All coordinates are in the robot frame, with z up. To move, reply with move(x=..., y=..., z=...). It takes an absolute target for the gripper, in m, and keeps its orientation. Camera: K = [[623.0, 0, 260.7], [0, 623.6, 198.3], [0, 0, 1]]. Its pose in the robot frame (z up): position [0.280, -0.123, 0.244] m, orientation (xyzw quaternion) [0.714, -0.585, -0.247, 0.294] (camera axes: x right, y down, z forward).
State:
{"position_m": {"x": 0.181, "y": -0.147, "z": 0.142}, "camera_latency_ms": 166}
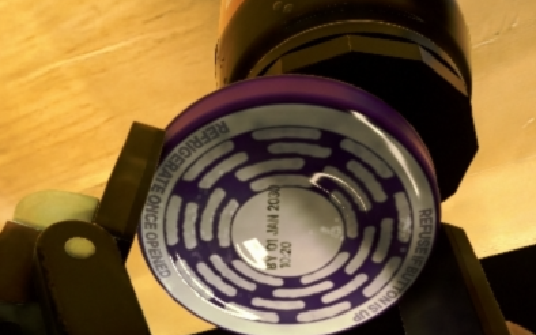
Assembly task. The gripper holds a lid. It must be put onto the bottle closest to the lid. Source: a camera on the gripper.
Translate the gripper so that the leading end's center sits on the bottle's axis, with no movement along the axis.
move(x=0.185, y=-0.163, z=0.142)
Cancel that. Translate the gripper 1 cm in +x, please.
move(x=0.191, y=-0.147, z=0.142)
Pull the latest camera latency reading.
166 ms
